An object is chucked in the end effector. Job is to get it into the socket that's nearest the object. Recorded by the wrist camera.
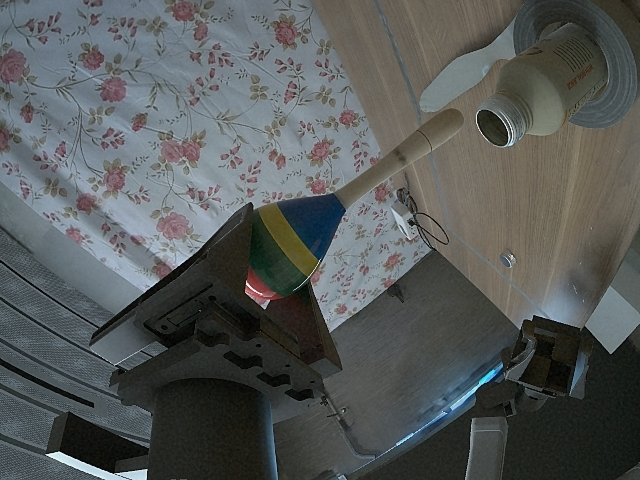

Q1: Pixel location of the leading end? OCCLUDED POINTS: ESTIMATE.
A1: [460, 114]
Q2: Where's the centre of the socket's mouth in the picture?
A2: [491, 128]
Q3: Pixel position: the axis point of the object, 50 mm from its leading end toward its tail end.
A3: [404, 154]
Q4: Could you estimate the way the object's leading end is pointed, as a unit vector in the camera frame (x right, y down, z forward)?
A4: [0.80, -0.59, -0.06]
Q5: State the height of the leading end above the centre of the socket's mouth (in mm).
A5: 21.1 mm
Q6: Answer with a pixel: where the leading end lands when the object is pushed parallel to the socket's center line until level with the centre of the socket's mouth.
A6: [480, 99]
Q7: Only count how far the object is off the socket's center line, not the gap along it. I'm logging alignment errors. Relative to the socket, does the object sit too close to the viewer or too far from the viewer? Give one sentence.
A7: It sits too close to the viewer.
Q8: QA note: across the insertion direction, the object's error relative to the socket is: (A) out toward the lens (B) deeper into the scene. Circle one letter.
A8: A
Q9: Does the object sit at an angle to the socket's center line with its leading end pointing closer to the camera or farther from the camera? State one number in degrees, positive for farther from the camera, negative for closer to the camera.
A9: -4
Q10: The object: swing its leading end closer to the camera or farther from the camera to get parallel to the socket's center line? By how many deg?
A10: farther, 4 deg
